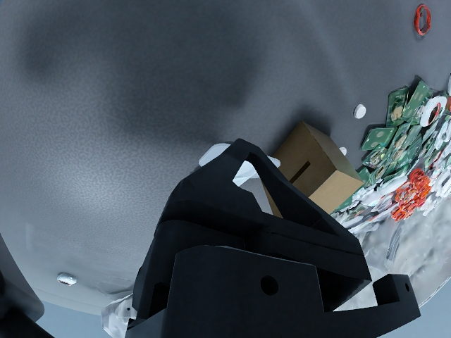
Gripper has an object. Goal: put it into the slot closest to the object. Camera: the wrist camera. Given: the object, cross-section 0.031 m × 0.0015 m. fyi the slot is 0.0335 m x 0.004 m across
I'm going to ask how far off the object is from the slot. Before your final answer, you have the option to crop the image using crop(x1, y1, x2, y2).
crop(180, 110, 340, 270)
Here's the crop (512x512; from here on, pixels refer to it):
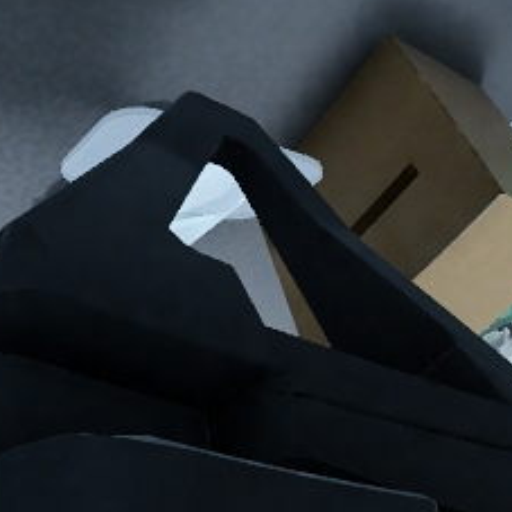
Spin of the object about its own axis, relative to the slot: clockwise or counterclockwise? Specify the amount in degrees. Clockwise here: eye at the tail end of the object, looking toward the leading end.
Clockwise, 23 degrees
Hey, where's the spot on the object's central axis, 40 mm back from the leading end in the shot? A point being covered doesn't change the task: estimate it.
(117, 151)
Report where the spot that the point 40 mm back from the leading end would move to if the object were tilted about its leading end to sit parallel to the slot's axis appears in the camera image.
(118, 145)
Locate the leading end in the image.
(286, 196)
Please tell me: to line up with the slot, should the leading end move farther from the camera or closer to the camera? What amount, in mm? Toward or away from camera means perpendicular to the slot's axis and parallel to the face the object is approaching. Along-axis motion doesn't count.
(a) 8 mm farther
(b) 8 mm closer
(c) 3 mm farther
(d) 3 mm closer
b
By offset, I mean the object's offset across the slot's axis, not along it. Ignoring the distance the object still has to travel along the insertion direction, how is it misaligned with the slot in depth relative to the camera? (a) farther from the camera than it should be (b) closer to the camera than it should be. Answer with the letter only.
a
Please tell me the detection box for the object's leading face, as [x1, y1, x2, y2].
[251, 170, 327, 219]
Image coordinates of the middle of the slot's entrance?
(366, 220)
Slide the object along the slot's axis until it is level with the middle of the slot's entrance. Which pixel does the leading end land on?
(343, 214)
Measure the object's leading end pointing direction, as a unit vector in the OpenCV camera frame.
[0.88, 0.21, 0.43]
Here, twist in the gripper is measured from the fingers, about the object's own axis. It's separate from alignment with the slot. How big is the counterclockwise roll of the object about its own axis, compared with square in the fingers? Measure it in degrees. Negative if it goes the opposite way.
-22
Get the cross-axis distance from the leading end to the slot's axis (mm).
8 mm
